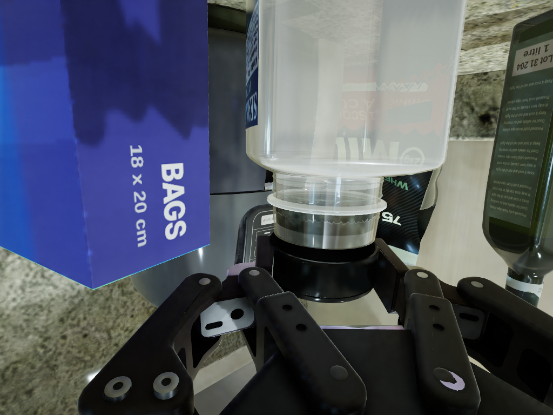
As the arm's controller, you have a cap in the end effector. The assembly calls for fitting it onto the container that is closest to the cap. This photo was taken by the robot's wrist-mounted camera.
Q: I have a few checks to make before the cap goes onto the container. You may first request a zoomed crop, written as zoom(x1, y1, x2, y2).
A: zoom(210, 140, 420, 350)
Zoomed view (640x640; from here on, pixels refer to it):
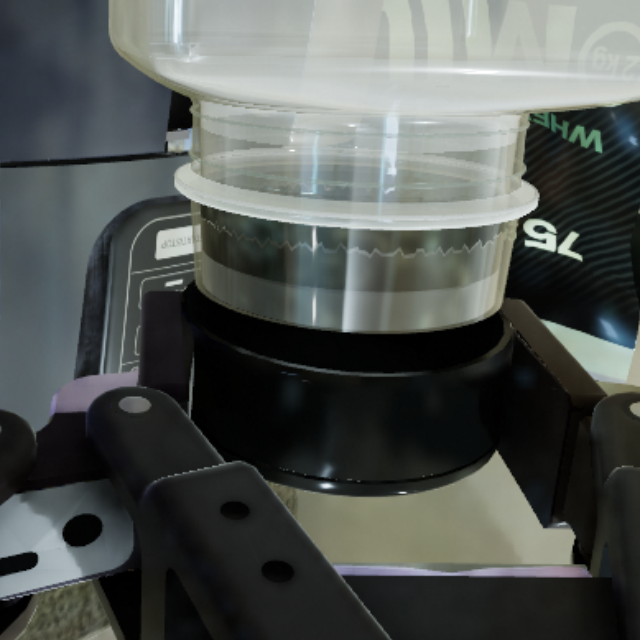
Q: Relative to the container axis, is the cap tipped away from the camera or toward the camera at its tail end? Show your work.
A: Leading end at (342,305)
10 mm back along its center line: (338,361)
If it were straight, that would be at (339,362)
The difference has a component of 1.2 px away from the camera
At about 2.12 px/mm, that's 1.2 / 2.12 = 0.6 mm
Its tail end leans asin(0.6 / 10) = 3° that way, so its leading end points toward the camera
Answer: Away
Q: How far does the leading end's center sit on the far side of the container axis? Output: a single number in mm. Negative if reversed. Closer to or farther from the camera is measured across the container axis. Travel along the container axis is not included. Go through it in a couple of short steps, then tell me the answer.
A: Leading end at (342,305), container at (345,283)
Gap along the axis ≈ 5.1 mm
Pushed straight on, it lands at (344,276)
Its miss has a component of 6.6 px away from the camera
Scale that way ≈ 1.67 px/mm
Offset = 6.6 / 1.67 = 4.0 mm
Answer: 4.0
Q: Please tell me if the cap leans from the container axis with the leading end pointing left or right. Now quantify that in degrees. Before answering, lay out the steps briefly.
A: Leading end at (342,305)
10 mm back along its center line: (338,361)
If it were straight, that would be at (339,362)
The difference has a component of 1.3 px left
At about 6.01 px/mm, that's 1.3 / 6.01 = 0.2 mm
Its tail end leans asin(0.2 / 10) = 1° that way, so its leading end points right
Answer: 1° right
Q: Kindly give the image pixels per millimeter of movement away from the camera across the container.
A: 1.7
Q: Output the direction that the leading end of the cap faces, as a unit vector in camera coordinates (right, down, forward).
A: [0.04, -0.96, -0.26]
